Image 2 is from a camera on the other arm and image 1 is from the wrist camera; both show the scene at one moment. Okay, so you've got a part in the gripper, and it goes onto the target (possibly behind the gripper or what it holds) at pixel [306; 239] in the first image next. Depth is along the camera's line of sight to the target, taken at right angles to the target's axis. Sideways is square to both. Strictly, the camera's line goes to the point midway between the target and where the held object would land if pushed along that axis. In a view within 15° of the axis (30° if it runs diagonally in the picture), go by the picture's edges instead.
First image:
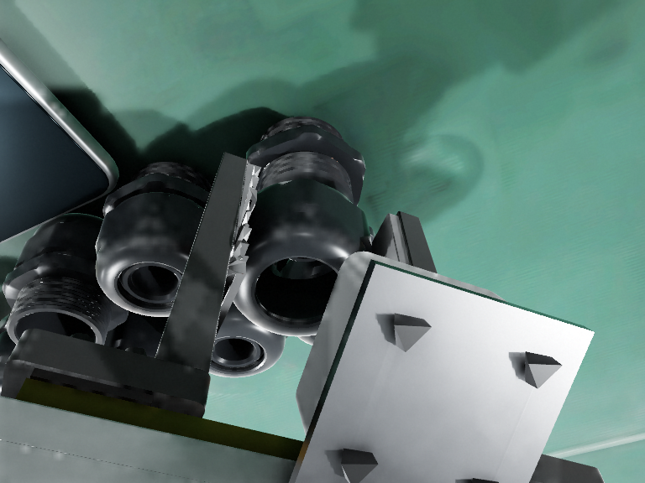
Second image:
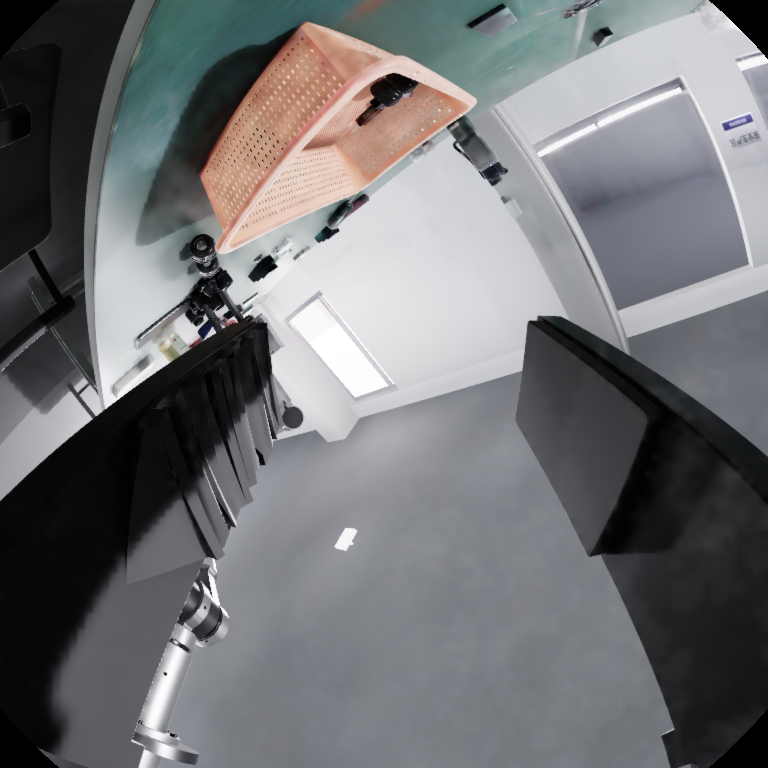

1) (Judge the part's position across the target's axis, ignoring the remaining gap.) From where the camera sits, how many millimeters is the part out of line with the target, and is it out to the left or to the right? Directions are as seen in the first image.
2.2 mm, to the left
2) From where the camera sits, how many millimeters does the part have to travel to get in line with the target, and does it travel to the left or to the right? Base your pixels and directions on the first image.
2.2 mm, to the right
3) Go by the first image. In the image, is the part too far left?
Yes
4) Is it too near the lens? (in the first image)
Yes
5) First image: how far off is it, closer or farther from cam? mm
closer, 7.2 mm
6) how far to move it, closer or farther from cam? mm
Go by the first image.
farther, 7.2 mm
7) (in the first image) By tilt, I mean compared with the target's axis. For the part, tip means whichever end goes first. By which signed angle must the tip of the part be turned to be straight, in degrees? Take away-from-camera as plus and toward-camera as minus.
-9°
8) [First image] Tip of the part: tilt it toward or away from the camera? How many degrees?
Toward, 9°
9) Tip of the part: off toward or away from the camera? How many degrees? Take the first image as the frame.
Away, 9°
